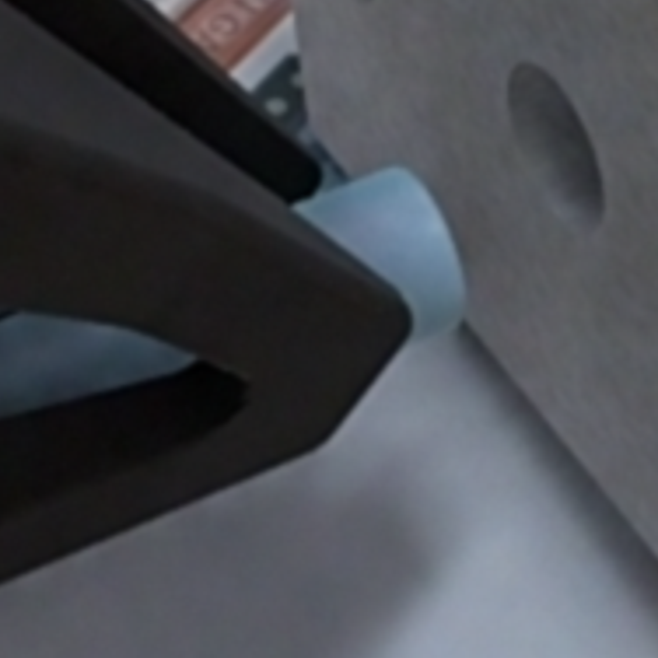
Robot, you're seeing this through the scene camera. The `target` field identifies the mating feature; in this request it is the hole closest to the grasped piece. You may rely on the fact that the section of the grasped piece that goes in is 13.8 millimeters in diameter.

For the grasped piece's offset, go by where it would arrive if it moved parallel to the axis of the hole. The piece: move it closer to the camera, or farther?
Closer

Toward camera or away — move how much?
5 mm toward the camera.

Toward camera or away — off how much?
5 mm away from the camera.

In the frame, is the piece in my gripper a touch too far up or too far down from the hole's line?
down
